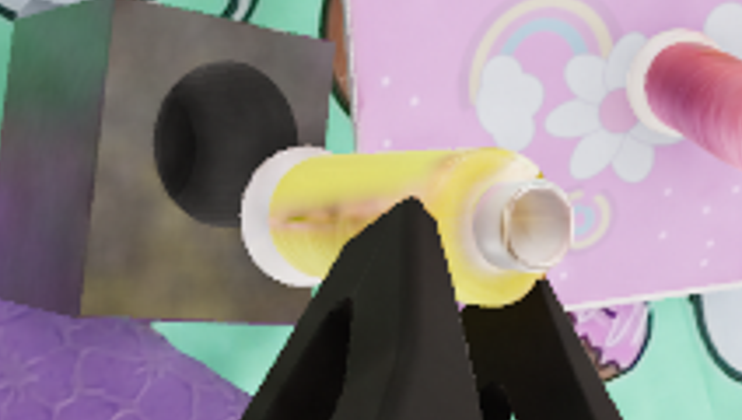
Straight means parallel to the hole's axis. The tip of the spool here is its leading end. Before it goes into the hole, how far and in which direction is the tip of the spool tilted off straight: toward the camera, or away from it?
10° away from the camera
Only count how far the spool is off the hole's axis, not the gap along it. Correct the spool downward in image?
No
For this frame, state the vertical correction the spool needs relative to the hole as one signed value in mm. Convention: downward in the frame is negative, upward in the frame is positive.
+11.5 mm
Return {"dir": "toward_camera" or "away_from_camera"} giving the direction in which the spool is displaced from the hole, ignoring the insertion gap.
{"dir": "away_from_camera"}
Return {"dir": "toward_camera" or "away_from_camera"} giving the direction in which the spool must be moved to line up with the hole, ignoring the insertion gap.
{"dir": "toward_camera"}
